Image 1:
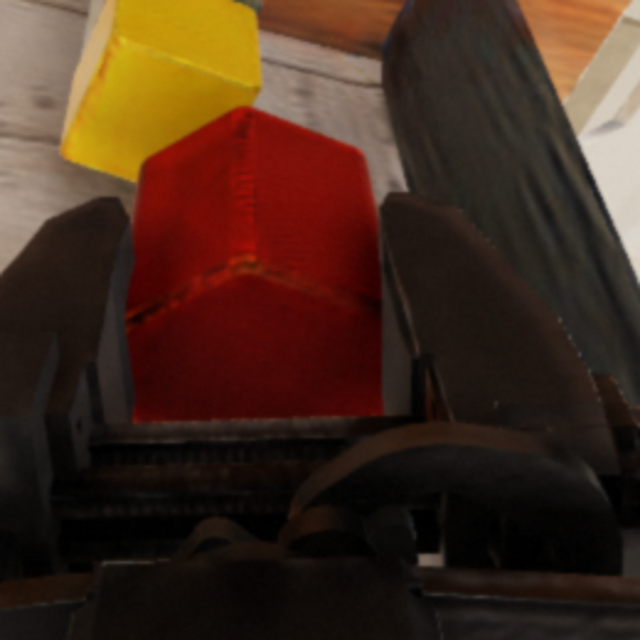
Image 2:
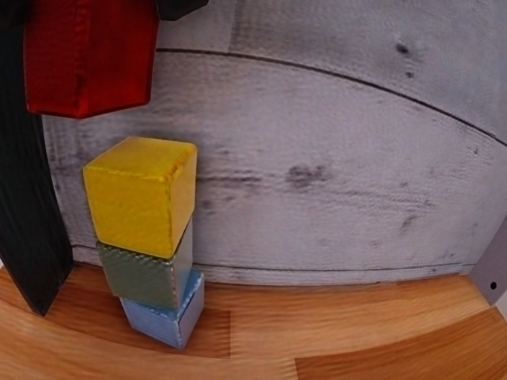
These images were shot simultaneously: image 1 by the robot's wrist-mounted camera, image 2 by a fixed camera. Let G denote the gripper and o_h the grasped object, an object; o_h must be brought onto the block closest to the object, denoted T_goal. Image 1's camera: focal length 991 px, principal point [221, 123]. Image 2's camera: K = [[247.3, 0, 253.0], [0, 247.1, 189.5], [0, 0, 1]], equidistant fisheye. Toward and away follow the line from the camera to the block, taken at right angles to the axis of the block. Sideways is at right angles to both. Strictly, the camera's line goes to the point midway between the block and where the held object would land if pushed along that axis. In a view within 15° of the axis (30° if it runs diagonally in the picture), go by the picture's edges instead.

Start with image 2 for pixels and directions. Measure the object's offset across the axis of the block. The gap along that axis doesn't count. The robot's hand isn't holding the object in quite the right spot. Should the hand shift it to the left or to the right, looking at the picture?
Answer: It should shift it to the right.
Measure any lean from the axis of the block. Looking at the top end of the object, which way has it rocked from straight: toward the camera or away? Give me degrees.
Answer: Toward the camera, 7°
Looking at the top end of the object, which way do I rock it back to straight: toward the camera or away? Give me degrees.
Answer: Away from the camera, 7°
